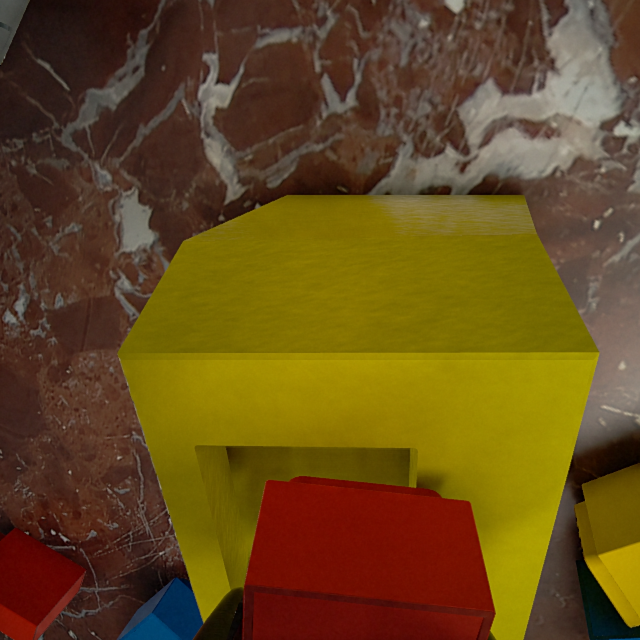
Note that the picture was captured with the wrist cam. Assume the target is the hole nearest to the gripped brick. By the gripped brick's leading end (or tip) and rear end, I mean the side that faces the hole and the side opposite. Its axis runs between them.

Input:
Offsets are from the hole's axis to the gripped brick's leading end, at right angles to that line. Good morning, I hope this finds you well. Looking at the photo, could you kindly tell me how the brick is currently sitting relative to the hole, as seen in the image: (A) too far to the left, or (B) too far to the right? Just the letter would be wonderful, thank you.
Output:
B

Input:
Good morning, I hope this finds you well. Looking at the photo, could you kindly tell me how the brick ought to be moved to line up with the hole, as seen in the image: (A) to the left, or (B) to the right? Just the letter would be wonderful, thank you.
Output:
A

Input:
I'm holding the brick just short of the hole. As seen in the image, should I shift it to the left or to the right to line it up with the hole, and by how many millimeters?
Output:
To the left, 7 mm

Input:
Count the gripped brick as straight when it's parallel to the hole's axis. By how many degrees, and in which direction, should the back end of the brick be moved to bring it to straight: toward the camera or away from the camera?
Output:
7°, away from the camera

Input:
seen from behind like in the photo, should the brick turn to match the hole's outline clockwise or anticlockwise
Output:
anticlockwise

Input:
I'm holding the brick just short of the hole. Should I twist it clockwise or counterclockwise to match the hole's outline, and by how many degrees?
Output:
Counterclockwise, 7 degrees.
